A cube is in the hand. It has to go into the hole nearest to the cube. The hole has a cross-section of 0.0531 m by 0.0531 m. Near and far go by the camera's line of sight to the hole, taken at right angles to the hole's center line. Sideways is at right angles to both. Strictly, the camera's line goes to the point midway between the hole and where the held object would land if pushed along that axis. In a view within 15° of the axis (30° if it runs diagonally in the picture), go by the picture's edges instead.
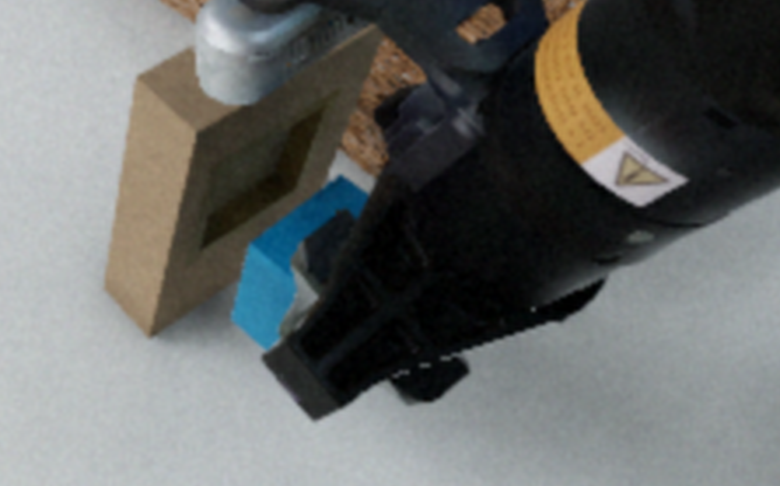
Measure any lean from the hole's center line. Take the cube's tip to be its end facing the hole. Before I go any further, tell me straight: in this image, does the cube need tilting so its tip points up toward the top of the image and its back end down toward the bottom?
Yes
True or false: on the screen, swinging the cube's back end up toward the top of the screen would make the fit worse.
True
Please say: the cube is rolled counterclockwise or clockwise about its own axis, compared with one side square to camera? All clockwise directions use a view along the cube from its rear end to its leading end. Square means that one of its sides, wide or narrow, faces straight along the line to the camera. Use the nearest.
clockwise
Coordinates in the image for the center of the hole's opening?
[260, 180]
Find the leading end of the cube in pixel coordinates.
[284, 247]
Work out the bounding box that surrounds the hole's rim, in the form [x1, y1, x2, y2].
[198, 104, 326, 252]
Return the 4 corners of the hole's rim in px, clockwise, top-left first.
[221, 169], [326, 104], [295, 189], [198, 252]
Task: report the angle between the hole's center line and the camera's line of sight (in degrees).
70 deg
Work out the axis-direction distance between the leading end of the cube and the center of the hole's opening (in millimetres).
23.8 mm
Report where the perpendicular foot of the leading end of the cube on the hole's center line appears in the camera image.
[307, 222]
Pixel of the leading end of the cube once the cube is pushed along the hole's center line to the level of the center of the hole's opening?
[239, 205]
